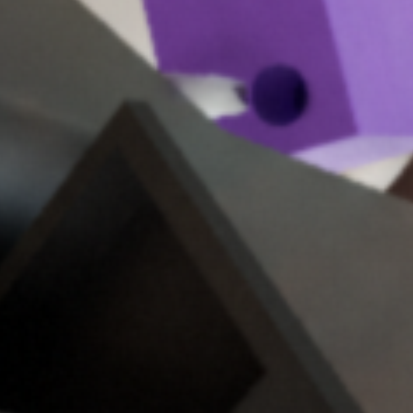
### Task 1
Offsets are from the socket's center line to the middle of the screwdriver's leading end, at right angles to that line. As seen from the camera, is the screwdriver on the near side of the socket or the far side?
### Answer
far

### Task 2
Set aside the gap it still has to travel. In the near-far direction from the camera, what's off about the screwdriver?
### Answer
It's too far from the camera.
